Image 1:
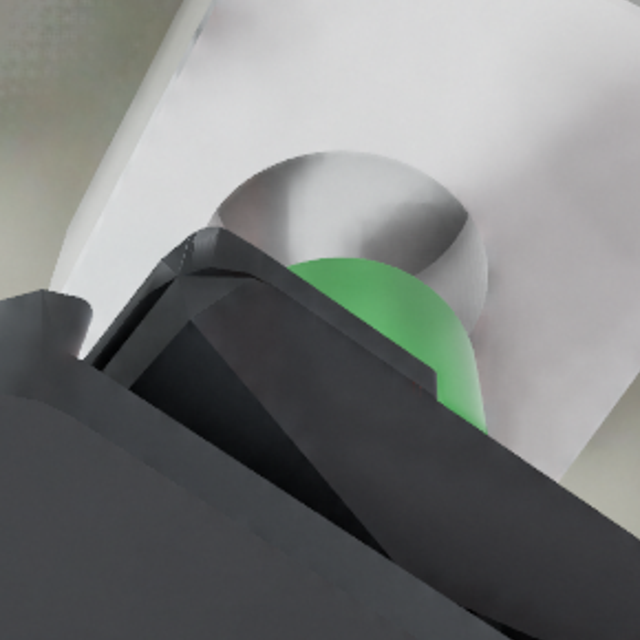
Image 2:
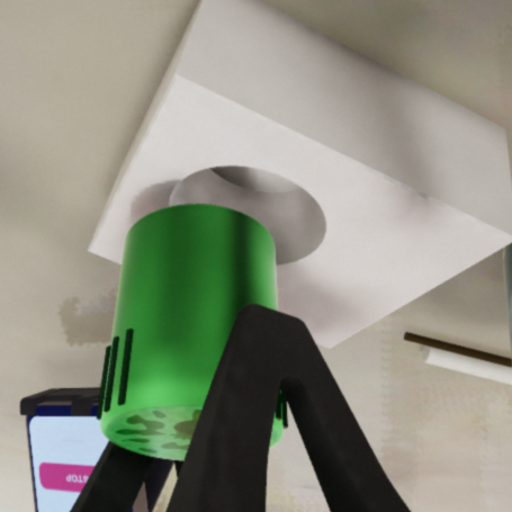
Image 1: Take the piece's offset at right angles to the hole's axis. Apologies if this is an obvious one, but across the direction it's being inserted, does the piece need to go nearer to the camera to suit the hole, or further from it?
nearer
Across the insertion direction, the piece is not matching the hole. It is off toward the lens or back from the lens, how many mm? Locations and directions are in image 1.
Back from the lens, 9.6 mm.
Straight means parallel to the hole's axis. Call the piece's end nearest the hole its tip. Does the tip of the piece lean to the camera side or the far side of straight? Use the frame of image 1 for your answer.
It leans to the far side, by 10°.
